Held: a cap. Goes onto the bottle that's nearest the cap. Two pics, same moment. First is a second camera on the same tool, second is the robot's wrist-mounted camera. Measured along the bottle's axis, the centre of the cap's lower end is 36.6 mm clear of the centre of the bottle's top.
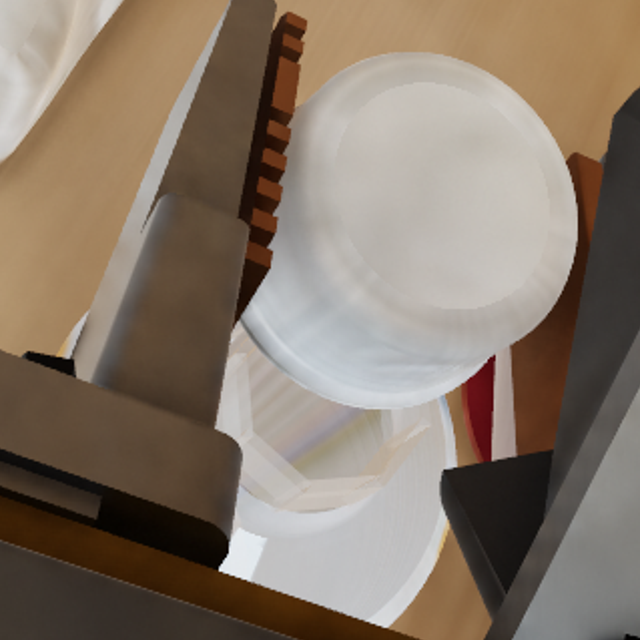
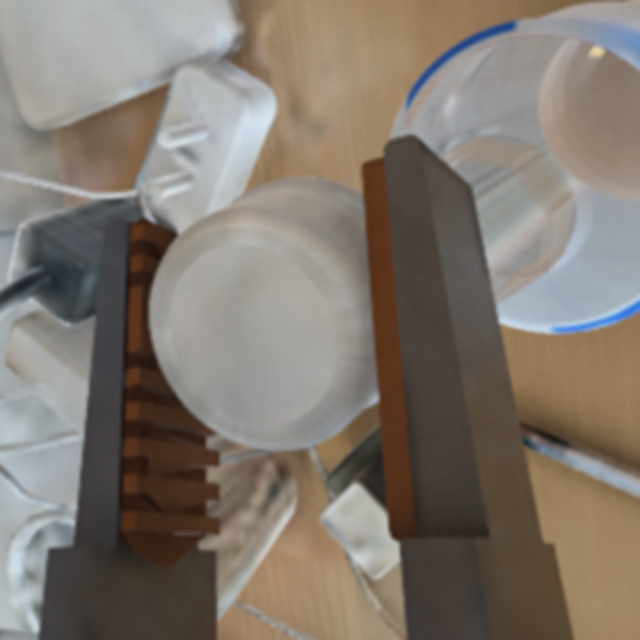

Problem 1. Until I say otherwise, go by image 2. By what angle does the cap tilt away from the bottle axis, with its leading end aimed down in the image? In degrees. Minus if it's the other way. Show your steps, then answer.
Leading end at (310, 295)
10 mm back along its center line: (276, 317)
If it were straight, that would be at (270, 320)
The difference has a component of 3.6 px up in the image
At about 8.05 px/mm, that's 3.6 / 8.05 = 0.4 mm
Its rear end leans asin(0.4 / 10) = 2° that way, so its leading end points down in the image
So: 2
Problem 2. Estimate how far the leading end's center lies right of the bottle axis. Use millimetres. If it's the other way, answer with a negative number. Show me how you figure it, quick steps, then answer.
Leading end at (310, 295), bottle at (473, 228)
Gap along the axis ≈ 36.6 mm
Pushed straight on, it lands at (417, 228)
Its miss has a component of 56.1 px left
Scale that way ≈ 6.33 px/mm
Offset = 56.1 / 6.33 = 8.9 mm
So: -8.9
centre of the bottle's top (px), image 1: (334, 389)
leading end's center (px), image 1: (368, 250)
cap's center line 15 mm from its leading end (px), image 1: (435, 200)
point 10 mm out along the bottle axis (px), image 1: (360, 368)
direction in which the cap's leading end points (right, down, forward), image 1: [-0.45, 0.38, 0.81]
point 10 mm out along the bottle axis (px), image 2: (451, 244)
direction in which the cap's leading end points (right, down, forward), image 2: [0.49, -0.18, 0.85]
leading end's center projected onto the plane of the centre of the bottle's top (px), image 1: (269, 349)
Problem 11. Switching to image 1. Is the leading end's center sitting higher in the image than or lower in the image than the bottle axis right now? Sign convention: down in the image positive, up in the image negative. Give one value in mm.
-4.0
